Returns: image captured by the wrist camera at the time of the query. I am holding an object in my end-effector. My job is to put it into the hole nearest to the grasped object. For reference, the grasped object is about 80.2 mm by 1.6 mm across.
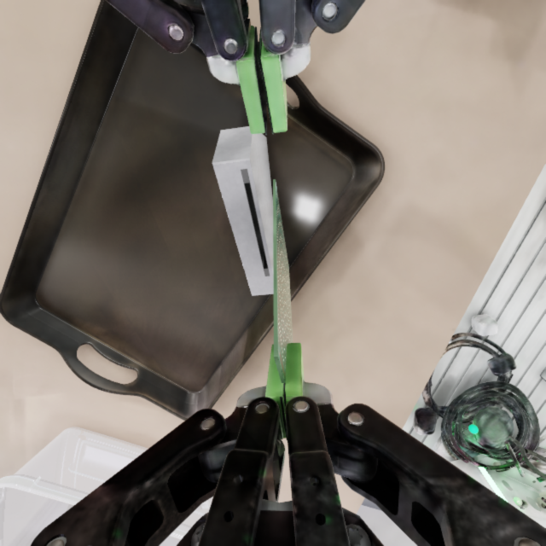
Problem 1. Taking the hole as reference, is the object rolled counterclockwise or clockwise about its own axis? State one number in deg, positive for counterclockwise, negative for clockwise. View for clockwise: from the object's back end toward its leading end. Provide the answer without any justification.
1
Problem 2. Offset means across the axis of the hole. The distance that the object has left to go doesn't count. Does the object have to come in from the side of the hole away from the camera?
No
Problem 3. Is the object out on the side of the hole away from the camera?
No
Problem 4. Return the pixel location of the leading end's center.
(282, 229)
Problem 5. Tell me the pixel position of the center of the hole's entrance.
(257, 231)
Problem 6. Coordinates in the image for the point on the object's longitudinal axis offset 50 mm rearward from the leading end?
(283, 281)
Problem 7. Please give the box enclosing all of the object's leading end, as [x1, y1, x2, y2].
[272, 179, 289, 267]
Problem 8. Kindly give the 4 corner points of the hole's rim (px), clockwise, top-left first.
(244, 183), (249, 182), (267, 268), (263, 268)
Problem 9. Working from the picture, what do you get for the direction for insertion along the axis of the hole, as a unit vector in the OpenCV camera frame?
[0.00, -0.74, 0.67]
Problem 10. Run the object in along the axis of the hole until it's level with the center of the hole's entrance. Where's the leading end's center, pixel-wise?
(281, 224)
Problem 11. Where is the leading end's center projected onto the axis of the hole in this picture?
(257, 236)
